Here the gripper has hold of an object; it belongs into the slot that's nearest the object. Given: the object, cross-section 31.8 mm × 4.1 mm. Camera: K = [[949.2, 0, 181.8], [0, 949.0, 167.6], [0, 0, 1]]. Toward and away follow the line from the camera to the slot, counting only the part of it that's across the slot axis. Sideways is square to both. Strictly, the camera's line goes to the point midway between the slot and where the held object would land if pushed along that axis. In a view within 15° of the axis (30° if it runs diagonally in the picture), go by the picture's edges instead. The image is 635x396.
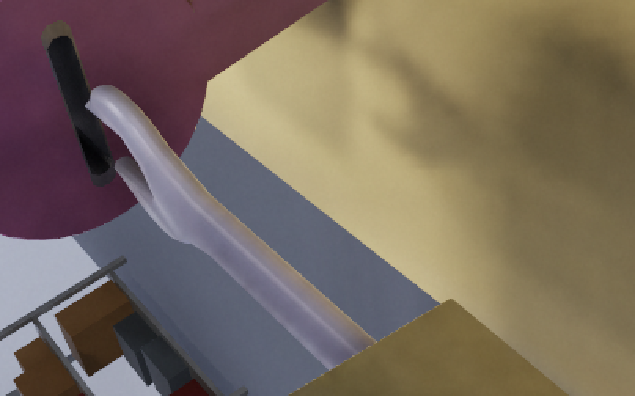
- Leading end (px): (105, 128)
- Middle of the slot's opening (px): (81, 109)
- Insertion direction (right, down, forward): [-0.54, -0.47, 0.70]
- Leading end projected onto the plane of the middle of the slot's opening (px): (96, 120)
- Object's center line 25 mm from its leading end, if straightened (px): (176, 194)
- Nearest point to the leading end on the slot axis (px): (91, 117)
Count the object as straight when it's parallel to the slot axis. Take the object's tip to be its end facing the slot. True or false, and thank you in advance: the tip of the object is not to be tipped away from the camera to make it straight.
True
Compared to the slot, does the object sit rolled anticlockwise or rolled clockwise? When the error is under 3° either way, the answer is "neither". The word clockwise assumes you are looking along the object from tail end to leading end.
Anticlockwise
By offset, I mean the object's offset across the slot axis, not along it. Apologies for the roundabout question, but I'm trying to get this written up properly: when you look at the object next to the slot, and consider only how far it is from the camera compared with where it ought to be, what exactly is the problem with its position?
It's too far from the camera
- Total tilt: 5°
